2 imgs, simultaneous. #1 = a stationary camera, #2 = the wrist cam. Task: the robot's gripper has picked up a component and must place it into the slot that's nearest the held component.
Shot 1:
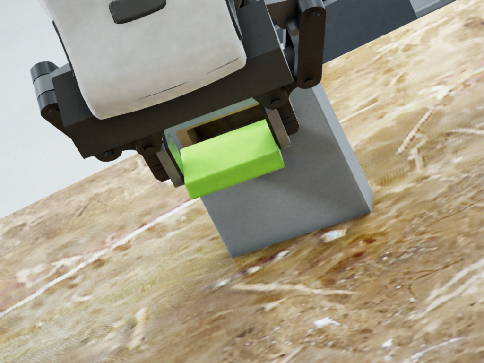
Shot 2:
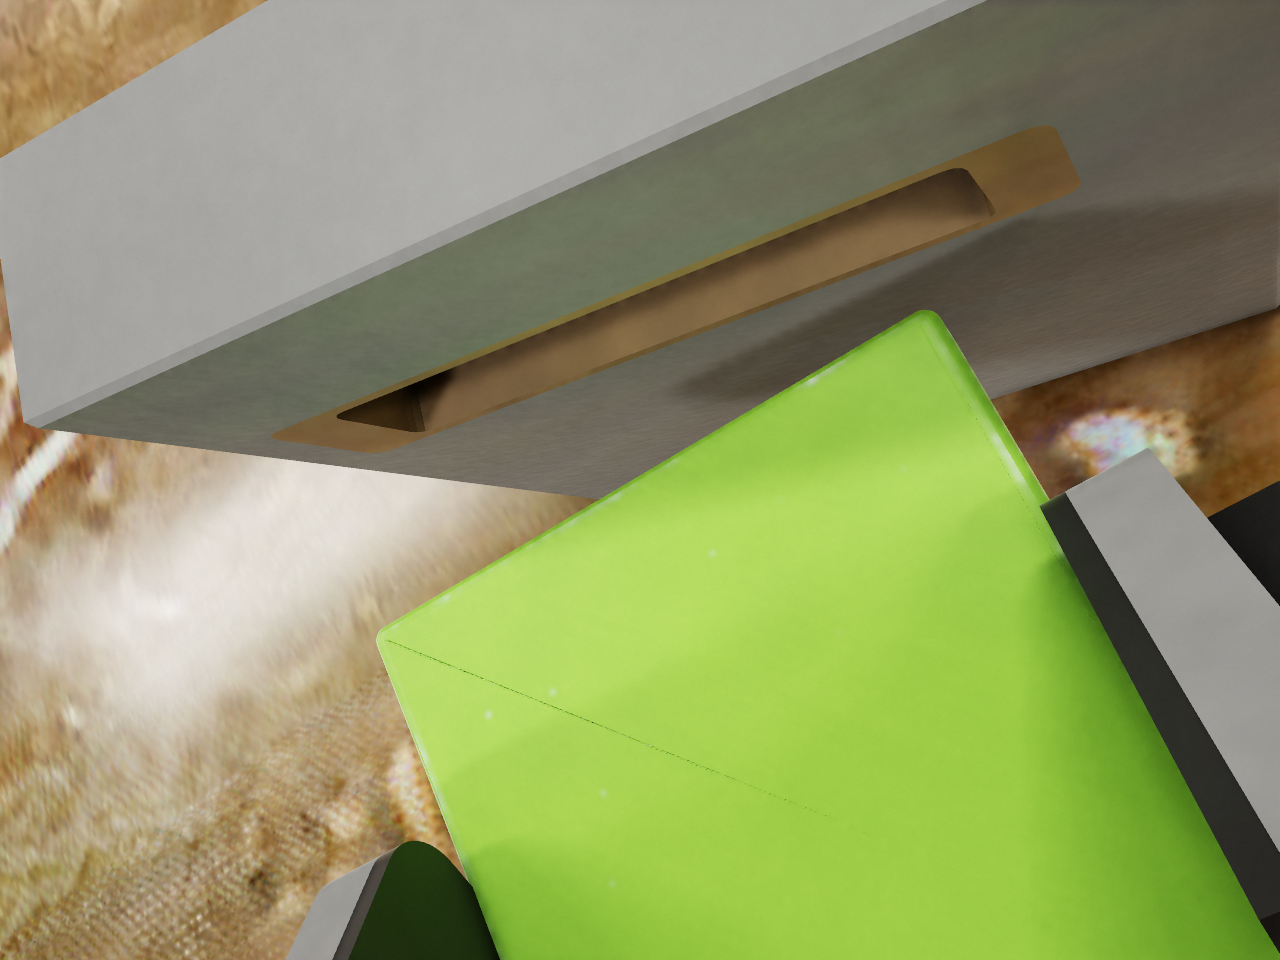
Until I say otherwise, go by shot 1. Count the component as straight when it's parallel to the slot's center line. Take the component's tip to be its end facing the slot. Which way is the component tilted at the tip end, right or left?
Left
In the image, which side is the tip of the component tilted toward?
Left
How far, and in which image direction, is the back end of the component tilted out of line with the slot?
9° to the right
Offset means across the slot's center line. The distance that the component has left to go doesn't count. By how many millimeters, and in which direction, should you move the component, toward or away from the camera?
4 mm toward the camera
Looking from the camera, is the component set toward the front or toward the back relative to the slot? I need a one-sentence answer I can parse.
It is set toward the back.
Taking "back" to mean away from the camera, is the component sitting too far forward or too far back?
too far back
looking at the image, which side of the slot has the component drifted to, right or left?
left
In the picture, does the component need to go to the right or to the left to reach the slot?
It needs to go to the right.
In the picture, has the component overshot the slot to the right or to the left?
It has overshot to the left.
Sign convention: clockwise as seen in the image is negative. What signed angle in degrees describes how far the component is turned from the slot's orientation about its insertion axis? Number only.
-5
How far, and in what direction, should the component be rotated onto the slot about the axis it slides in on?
5 degrees counterclockwise
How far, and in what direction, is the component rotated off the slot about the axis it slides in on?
5 degrees clockwise
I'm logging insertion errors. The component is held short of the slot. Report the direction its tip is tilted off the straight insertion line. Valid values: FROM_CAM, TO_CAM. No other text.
FROM_CAM
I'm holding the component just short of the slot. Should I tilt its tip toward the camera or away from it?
Toward the camera.
